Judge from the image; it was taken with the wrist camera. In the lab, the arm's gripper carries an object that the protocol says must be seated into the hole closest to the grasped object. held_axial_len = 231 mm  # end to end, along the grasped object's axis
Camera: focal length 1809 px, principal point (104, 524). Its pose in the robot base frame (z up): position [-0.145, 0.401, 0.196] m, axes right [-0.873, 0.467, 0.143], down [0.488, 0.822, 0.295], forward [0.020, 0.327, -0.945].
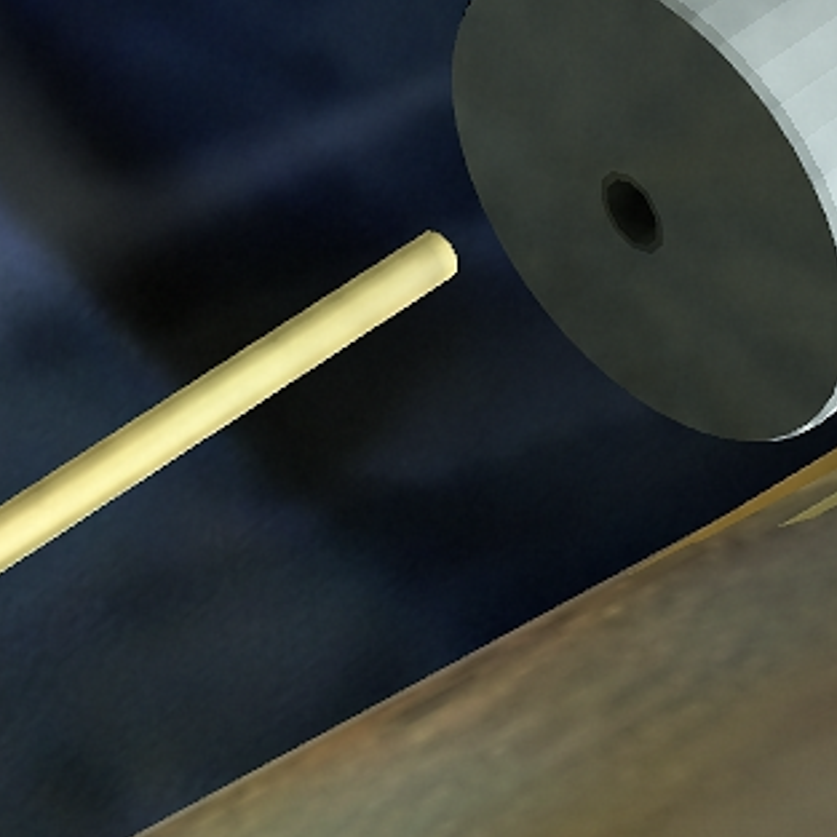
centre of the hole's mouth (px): (631, 212)
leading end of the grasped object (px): (439, 253)
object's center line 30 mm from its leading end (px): (116, 470)
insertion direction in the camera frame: [0.81, -0.55, 0.21]
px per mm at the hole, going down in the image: 13.7
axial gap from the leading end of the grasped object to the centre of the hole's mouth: 12.6 mm
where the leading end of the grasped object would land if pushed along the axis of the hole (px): (570, 167)
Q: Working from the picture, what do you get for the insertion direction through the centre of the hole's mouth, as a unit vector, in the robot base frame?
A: [-0.97, 0.00, -0.25]
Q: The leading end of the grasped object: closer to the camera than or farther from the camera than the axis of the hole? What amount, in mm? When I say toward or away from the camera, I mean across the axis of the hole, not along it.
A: farther, 3.5 mm
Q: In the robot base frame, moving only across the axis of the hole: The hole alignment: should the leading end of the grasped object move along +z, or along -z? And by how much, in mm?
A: +z, 5.0 mm
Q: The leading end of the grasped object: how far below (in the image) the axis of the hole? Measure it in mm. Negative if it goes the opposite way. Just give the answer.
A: -5.3
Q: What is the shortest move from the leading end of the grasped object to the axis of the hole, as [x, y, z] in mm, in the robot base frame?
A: [-1.3, 3.8, 5.0]
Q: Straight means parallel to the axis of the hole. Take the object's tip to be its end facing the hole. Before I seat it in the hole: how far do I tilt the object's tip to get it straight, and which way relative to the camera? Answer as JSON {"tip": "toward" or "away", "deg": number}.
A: {"tip": "toward", "deg": 5}
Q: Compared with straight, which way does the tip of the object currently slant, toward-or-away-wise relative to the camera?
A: Away from the camera
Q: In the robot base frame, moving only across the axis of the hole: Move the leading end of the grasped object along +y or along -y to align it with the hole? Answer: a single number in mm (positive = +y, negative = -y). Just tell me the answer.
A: 3.8
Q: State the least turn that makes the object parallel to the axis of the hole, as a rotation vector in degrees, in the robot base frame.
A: [0, 4, 1]
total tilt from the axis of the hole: 5°
